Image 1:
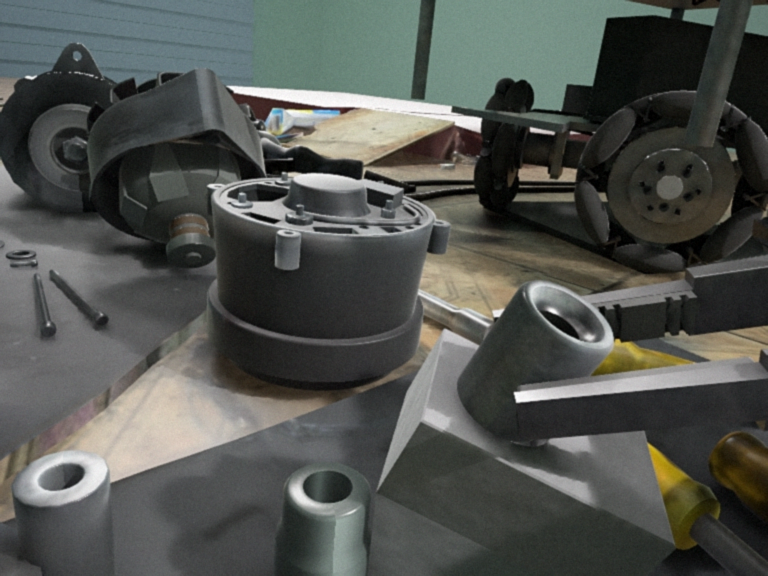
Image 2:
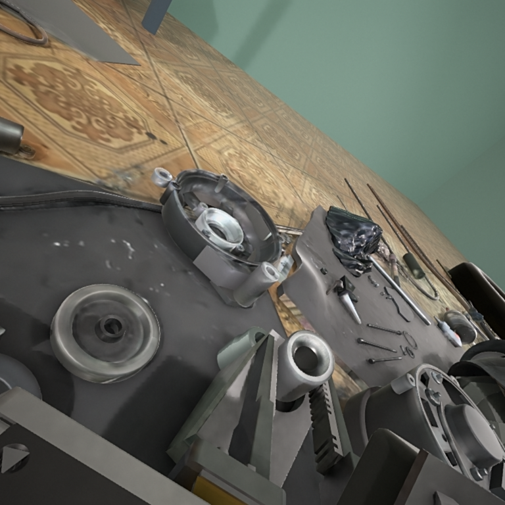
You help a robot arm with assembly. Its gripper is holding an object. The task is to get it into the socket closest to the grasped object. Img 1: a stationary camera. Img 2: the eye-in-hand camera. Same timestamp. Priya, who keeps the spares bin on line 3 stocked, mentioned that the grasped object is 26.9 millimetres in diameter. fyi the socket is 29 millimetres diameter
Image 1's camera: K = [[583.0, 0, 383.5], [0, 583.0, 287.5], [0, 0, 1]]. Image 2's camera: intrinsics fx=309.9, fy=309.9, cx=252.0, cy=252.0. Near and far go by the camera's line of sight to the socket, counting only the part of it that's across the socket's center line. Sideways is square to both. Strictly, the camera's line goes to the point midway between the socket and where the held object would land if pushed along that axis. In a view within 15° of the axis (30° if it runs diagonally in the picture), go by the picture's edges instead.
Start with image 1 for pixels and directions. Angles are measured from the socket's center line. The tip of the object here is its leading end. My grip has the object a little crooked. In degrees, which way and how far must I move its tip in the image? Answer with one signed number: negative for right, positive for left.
-2°

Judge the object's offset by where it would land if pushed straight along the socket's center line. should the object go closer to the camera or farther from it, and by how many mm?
farther from the camera, 3.2 mm

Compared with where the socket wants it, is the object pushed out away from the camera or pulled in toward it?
Pulled in

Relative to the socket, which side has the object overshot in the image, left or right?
Left

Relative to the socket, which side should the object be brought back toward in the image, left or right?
Right

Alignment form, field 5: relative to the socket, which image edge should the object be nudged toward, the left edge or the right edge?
Right edge

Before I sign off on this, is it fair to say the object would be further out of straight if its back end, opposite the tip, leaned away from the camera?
No

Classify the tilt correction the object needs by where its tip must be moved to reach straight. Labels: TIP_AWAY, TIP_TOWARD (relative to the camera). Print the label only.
TIP_TOWARD

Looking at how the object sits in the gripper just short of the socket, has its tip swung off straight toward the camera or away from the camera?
Its tip has swung 3° away from the camera.
